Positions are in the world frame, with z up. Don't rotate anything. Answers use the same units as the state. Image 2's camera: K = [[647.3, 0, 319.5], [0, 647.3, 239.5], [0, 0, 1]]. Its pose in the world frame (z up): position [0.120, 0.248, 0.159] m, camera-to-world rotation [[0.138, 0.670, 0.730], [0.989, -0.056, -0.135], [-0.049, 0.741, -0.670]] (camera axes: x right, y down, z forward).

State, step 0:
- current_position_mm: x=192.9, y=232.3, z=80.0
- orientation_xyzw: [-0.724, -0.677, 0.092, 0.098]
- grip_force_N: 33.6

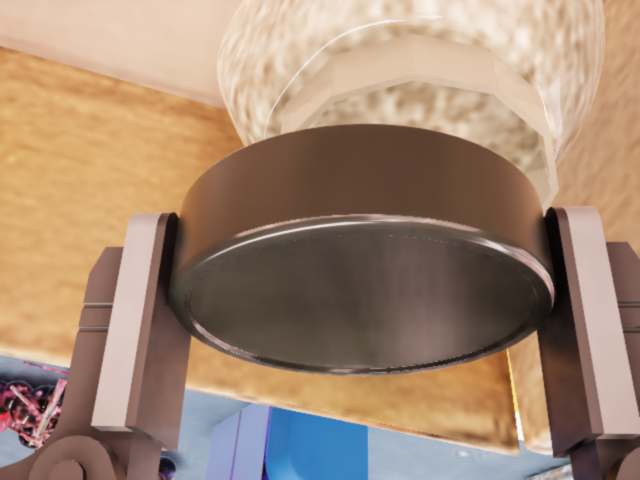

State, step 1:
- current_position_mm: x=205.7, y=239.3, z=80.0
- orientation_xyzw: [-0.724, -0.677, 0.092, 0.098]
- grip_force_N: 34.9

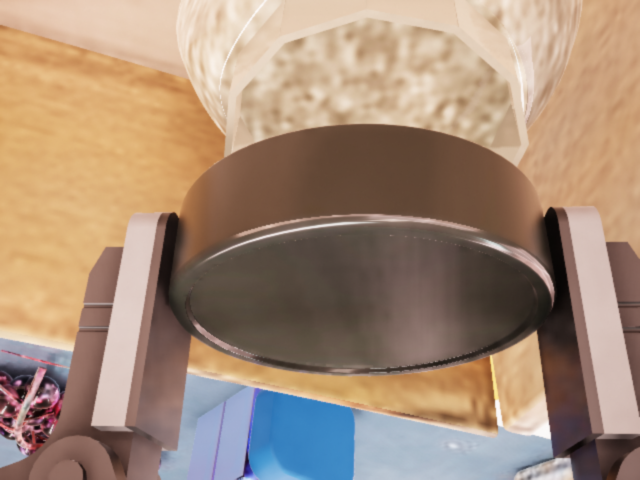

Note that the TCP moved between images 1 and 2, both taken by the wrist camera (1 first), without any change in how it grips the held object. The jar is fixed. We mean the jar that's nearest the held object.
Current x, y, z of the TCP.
x=205.7, y=239.3, z=80.0
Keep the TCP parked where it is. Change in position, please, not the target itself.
x=0.0, y=0.0, z=0.0
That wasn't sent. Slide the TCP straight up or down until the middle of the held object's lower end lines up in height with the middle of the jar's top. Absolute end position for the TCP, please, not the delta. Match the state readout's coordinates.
x=205.7, y=239.3, z=64.0
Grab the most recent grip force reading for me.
34.9 N
